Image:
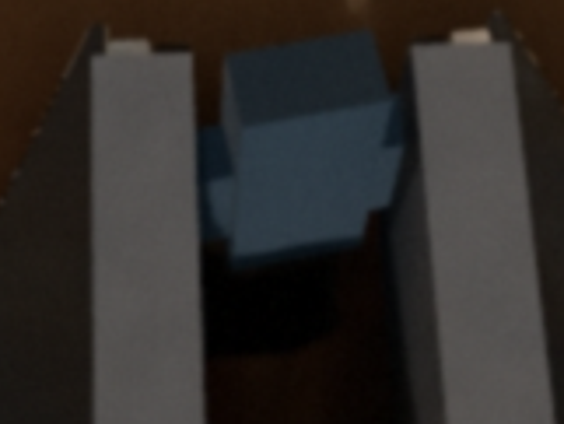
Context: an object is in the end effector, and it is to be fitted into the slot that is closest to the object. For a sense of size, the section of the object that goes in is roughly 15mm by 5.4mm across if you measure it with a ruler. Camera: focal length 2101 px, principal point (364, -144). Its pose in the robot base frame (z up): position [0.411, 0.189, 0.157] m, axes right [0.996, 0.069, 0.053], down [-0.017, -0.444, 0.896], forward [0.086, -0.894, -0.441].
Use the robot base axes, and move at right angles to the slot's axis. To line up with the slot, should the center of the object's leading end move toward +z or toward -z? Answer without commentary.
+z
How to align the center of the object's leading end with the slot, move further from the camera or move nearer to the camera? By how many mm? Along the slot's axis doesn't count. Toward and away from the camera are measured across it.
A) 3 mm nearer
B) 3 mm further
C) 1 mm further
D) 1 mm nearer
A
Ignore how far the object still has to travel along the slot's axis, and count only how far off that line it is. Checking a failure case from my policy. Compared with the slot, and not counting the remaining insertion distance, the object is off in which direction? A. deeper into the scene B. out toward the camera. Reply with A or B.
A
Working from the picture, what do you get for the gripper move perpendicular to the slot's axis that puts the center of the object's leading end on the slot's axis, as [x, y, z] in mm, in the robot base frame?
[-5.8, 0.0, 2.3]
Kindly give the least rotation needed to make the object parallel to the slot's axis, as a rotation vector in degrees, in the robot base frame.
[5, 0, 1]
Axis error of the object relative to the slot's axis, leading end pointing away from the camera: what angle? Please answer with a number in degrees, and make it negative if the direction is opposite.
-5.5
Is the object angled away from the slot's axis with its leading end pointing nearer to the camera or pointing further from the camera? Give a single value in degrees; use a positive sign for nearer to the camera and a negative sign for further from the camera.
5.5
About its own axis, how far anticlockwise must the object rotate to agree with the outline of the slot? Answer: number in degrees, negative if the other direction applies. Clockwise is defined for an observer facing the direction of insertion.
-9.6
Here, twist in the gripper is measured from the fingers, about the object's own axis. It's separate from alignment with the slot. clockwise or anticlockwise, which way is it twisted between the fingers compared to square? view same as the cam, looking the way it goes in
anticlockwise
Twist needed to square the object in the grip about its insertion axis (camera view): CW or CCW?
CW
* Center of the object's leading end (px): (288, 223)
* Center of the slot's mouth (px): (204, 291)
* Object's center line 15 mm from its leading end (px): (299, 133)
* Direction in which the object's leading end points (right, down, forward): [-0.07, 0.53, 0.85]
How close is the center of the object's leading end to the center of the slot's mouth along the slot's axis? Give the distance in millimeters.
Can't tell exactly from nearly end-on: probably 0 to 12 mm. A look from the side would settle it.
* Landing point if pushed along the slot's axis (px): (284, 257)
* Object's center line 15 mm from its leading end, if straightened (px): (297, 154)
